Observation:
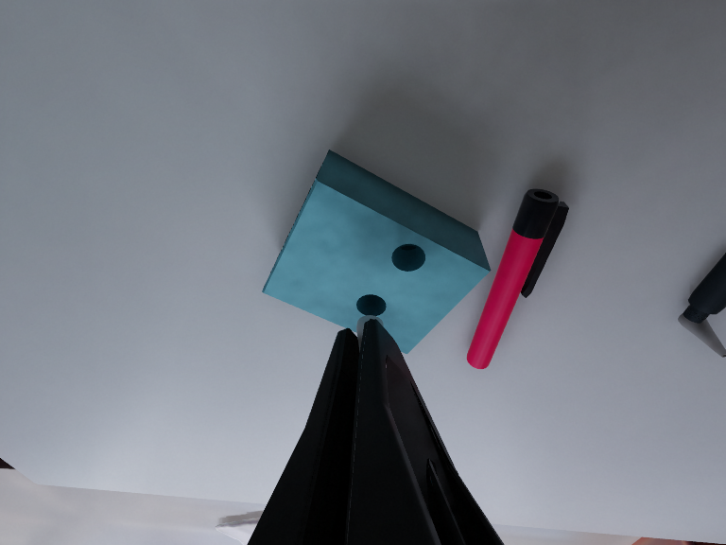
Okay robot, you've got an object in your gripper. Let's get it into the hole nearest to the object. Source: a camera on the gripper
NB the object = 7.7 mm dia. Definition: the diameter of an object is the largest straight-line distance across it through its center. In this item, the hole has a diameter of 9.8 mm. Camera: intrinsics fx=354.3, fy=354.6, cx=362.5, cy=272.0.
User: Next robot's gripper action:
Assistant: Move the object 4.9 mm away from the viewer. Then guide it straight in.

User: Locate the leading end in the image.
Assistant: (370, 324)

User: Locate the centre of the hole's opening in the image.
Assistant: (371, 305)

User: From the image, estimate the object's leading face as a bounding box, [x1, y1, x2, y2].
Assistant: [357, 315, 383, 333]

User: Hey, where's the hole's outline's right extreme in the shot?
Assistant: (386, 307)

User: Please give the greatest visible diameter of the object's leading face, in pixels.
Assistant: 27 px

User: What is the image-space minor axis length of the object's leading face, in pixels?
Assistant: 18 px

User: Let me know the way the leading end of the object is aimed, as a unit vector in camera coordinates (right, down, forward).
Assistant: [0.07, -0.63, 0.77]

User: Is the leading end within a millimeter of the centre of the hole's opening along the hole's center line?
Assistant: no

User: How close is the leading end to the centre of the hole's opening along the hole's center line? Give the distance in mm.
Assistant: 13.1 mm

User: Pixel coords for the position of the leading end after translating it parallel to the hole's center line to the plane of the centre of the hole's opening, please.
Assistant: (372, 294)
